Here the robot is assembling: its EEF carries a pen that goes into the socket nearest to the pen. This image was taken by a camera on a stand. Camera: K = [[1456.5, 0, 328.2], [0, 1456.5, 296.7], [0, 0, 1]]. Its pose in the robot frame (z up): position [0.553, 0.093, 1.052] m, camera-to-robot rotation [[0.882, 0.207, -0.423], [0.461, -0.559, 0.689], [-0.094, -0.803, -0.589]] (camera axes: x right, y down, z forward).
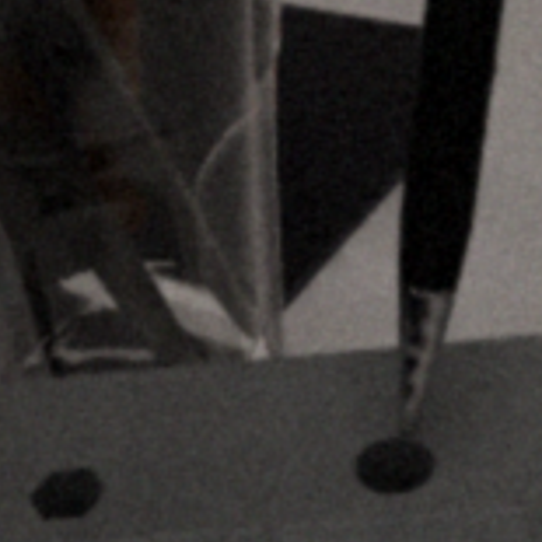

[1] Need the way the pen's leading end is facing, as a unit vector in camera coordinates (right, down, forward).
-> [-0.10, 0.93, 0.35]

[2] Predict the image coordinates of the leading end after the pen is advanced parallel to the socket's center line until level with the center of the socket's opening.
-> [409, 450]

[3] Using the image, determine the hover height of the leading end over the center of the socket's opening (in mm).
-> 2.6

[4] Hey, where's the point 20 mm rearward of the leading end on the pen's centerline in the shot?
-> [428, 282]

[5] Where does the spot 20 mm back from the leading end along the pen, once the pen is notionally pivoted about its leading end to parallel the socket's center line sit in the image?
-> [397, 305]

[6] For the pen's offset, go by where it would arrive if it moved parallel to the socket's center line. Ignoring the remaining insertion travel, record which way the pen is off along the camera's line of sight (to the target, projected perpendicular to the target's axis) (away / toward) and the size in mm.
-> Away, 2.5 mm

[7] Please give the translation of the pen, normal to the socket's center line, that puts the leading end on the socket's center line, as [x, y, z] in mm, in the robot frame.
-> [-0.6, -3.2, 0.0]

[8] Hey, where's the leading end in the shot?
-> [408, 434]

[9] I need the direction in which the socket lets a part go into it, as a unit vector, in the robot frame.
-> [0.00, 0.00, -1.00]

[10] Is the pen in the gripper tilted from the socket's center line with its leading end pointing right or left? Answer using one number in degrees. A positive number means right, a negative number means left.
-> -11

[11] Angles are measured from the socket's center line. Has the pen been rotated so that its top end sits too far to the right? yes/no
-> yes

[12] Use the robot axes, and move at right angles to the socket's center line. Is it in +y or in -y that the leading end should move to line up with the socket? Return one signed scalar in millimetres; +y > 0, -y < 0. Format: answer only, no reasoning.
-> -3.2

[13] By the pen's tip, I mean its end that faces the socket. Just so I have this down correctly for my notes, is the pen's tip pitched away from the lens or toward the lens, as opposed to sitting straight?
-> Toward

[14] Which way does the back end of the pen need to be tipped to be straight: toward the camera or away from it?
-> The back end needs to be tipped toward the camera.

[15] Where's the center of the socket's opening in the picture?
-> [394, 465]
